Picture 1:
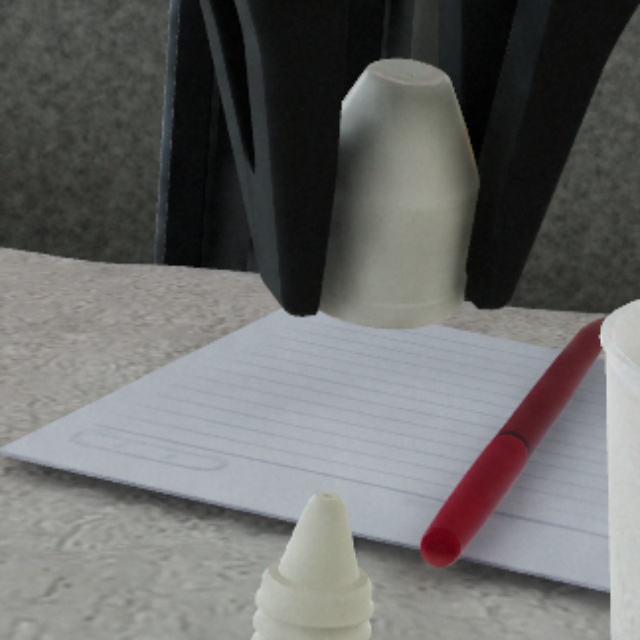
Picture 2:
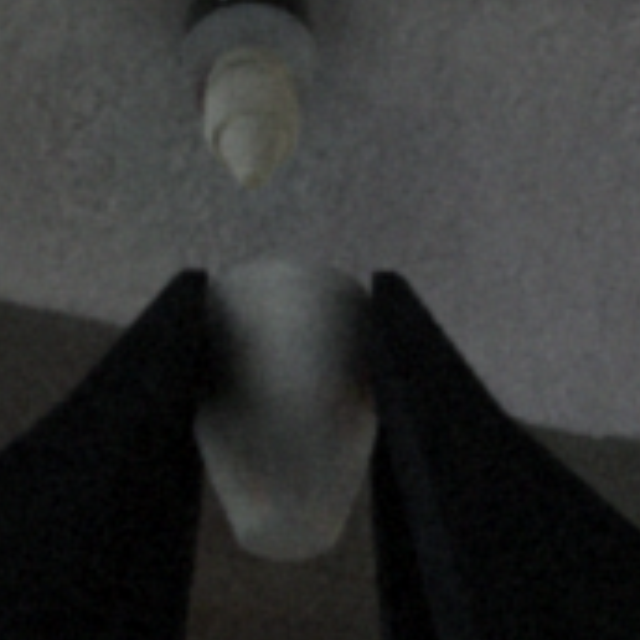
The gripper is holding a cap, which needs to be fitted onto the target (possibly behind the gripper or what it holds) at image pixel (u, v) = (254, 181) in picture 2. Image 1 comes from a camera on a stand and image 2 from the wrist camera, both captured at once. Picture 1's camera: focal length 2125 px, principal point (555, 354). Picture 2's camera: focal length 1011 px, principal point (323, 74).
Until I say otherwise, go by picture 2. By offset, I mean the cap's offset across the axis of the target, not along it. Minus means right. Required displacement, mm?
4 mm
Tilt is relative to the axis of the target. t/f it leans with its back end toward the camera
false
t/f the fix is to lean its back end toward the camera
true
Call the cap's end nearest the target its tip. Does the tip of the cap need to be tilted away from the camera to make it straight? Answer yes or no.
yes
